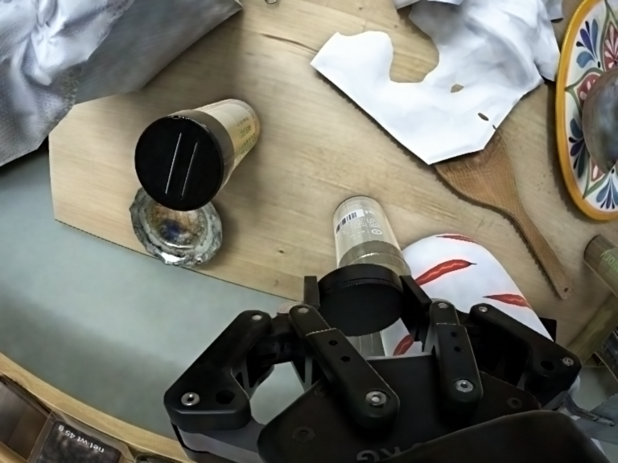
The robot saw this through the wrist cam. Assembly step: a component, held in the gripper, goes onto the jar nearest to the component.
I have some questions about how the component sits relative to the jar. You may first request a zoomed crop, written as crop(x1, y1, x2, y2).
crop(240, 190, 450, 400)
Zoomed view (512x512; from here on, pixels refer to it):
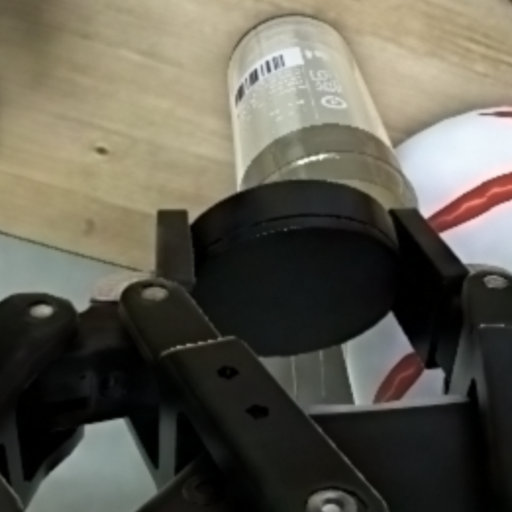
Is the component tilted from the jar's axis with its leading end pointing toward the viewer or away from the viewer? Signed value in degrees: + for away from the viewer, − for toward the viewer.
-10.4
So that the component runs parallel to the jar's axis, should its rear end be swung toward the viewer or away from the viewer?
Toward
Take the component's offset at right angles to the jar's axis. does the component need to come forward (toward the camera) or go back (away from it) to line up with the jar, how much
back, 11.3 mm
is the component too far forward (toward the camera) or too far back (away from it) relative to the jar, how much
too far forward, 11.3 mm
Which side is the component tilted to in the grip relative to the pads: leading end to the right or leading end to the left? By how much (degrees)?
Left, 0.4 degrees
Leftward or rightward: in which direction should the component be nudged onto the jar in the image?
Rightward
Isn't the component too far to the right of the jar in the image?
No
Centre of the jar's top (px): [333, 246]
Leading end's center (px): [286, 255]
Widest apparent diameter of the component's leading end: 220 px
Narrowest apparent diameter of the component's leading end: 134 px
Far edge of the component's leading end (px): [300, 312]
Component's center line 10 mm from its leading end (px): [292, 290]
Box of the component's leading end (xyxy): [176, 178, 394, 315]
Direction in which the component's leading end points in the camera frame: [-0.02, -0.63, 0.77]
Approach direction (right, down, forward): [0.03, -0.49, 0.87]
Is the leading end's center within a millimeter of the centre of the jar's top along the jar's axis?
No
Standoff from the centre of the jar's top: 12.0 mm
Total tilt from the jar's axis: 10.4 degrees
